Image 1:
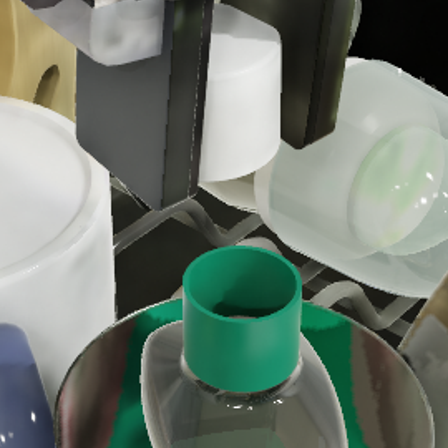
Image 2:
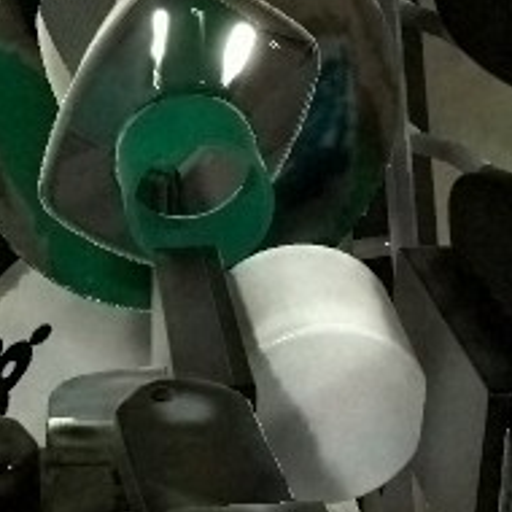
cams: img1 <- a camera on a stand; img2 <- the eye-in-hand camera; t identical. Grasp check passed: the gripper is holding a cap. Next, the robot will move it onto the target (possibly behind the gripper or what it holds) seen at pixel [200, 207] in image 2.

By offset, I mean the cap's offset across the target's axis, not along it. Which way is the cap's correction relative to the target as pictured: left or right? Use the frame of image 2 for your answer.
Left

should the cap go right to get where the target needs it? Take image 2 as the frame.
no

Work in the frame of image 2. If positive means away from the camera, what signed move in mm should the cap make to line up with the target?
-3.5 mm

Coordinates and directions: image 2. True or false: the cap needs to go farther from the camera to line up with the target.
False

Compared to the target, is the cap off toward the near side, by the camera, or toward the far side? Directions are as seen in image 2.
Toward the far side, 3.5 mm.
